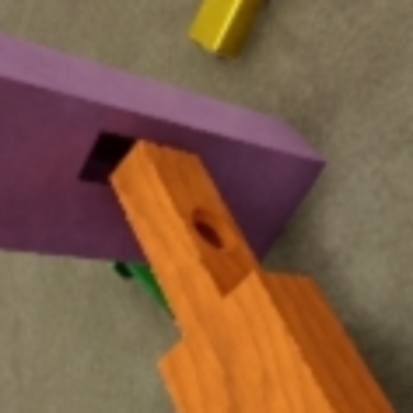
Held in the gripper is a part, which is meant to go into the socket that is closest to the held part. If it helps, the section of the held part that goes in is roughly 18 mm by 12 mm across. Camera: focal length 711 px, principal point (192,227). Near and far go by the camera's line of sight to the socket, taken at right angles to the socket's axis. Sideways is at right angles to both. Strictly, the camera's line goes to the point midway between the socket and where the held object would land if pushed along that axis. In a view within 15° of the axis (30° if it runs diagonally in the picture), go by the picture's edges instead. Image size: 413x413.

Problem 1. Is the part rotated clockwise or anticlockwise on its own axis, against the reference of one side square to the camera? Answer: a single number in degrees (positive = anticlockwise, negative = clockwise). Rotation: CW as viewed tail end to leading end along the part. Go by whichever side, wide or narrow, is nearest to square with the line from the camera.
35
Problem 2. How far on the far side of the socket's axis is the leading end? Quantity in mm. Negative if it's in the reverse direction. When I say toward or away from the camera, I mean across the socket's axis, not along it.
3.0
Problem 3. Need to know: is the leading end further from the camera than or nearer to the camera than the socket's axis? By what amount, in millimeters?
Further, 3.0 mm
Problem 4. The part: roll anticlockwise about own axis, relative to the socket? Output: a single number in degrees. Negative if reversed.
-4
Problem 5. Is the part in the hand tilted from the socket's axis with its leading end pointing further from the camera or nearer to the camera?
Nearer
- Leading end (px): (153,165)
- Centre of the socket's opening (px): (124,162)
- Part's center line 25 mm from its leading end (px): (198,251)
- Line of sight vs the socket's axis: 42°
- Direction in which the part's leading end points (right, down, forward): [-0.40, -0.76, 0.52]
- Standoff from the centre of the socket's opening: 3.3 mm
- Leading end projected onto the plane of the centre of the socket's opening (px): (147,157)
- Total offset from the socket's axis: 5.9 mm
